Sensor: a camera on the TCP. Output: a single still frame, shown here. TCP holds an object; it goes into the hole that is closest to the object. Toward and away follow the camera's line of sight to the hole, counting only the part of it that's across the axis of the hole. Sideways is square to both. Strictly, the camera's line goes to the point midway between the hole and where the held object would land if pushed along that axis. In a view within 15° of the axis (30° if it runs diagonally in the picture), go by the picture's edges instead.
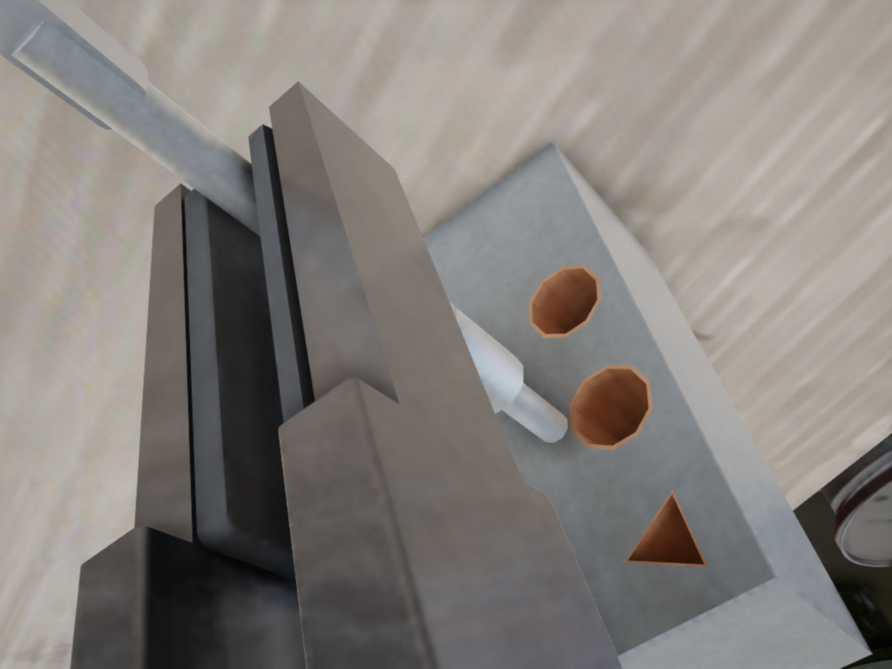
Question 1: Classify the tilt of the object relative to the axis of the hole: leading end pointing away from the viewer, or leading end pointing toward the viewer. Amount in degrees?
0°
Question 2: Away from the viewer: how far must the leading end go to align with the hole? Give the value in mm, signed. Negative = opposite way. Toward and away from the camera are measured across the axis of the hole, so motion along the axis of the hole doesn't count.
-0.2
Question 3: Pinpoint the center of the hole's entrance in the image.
[609, 406]
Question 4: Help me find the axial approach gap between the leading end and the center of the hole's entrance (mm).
6.8
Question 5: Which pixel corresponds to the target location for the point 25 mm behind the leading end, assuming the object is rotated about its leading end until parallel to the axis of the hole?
[452, 351]
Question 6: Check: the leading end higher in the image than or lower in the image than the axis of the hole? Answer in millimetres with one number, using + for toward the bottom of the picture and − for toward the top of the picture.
7.6
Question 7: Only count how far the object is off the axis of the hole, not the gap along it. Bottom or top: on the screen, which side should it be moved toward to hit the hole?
top
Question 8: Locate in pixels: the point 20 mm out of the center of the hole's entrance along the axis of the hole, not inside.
[539, 346]
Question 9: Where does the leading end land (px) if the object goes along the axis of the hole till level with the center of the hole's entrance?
[577, 445]
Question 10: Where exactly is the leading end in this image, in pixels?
[553, 427]
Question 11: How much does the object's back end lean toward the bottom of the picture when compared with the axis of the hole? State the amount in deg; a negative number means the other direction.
0
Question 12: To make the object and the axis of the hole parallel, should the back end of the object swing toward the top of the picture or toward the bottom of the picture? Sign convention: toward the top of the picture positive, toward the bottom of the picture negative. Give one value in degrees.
0
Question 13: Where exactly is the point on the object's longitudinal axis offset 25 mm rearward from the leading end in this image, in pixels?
[452, 349]
